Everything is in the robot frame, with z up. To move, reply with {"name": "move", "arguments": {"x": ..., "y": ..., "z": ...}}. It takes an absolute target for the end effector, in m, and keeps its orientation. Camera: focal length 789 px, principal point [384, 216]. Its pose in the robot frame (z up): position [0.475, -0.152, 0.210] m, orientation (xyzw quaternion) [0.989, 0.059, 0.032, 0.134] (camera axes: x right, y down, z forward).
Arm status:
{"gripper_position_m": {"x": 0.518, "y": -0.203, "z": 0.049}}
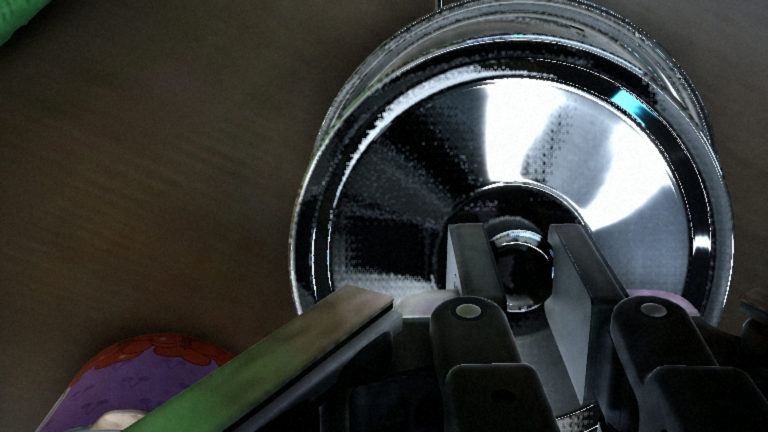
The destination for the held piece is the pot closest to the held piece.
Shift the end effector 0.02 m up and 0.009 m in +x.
{"name": "move", "arguments": {"x": 0.527, "y": -0.203, "z": 0.069}}
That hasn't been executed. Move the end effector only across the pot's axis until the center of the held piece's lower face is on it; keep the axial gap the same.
{"name": "move", "arguments": {"x": 0.521, "y": -0.195, "z": 0.049}}
